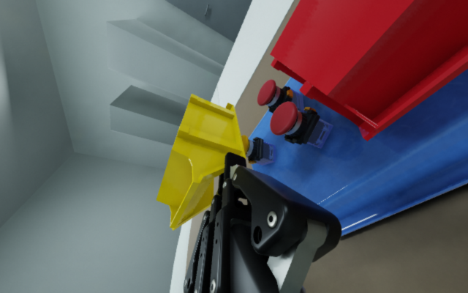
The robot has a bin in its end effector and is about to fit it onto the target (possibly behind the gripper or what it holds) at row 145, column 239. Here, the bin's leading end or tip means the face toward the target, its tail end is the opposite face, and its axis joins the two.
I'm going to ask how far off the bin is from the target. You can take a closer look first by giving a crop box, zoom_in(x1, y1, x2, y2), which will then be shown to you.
zoom_in(130, 70, 270, 210)
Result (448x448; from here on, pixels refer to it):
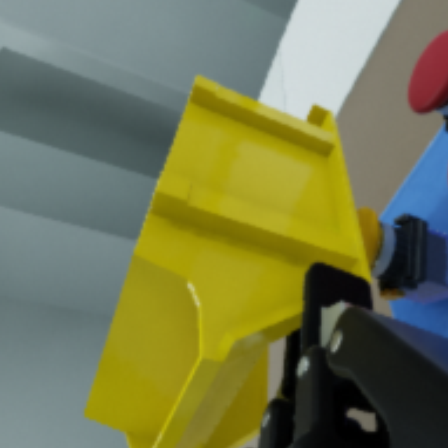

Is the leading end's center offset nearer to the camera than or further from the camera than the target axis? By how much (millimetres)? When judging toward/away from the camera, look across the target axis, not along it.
Can't tell exactly from this view: somewhere between 6.0 mm further and 19.0 mm further. I'd look again from closer, or from another side.
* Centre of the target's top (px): (350, 241)
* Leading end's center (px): (300, 257)
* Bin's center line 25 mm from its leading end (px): (255, 244)
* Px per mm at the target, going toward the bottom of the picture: 1.9
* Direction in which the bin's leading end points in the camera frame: [0.89, 0.29, 0.36]
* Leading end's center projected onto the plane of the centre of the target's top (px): (333, 266)
